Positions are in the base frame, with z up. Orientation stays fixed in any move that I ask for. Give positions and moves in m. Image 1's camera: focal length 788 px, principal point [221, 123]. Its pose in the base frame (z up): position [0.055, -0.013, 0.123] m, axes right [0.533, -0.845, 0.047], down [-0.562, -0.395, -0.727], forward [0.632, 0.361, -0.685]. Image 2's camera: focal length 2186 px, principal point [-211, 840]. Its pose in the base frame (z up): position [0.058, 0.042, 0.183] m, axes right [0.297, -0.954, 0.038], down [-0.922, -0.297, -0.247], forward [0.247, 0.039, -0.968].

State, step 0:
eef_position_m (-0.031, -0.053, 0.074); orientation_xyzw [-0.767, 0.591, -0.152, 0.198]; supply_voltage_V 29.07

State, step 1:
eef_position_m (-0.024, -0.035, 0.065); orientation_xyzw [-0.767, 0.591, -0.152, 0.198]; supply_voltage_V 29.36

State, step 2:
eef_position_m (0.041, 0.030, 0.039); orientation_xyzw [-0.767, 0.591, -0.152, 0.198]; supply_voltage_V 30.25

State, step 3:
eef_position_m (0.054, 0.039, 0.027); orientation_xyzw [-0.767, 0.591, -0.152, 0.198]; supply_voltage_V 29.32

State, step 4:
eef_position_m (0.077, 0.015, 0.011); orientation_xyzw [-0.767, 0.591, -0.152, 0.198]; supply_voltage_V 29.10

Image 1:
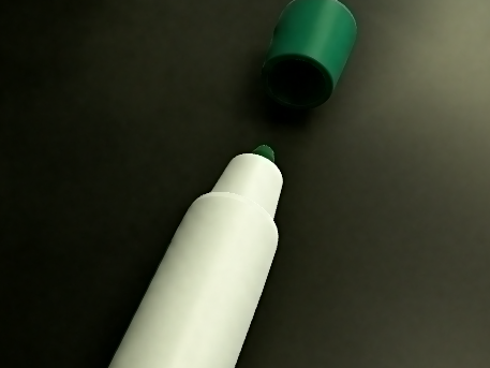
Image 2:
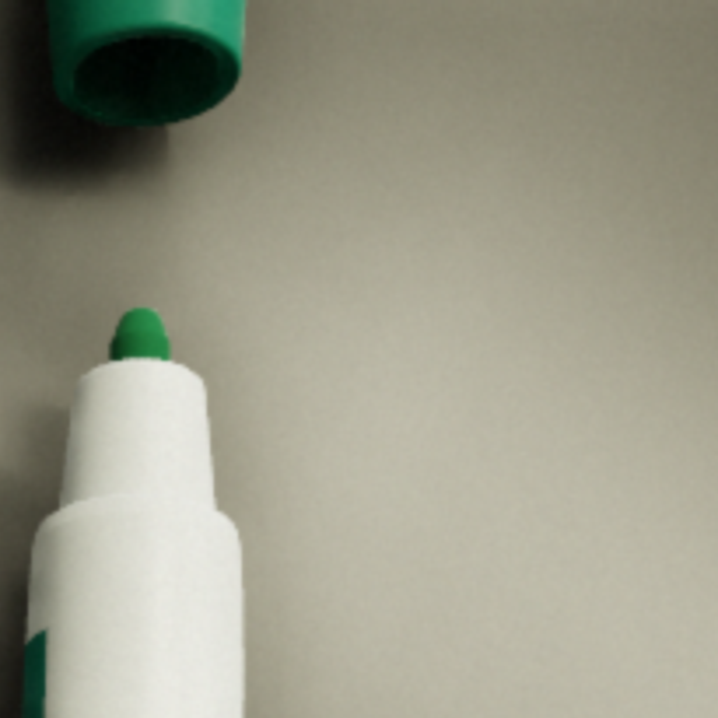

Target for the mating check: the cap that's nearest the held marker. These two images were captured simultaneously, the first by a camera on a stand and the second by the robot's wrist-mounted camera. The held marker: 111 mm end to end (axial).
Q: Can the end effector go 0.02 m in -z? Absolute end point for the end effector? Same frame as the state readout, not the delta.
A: (0.077, 0.015, -0.009)

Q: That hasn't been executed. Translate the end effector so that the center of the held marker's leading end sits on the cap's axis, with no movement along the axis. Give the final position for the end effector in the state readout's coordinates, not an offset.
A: (0.077, 0.015, 0.009)
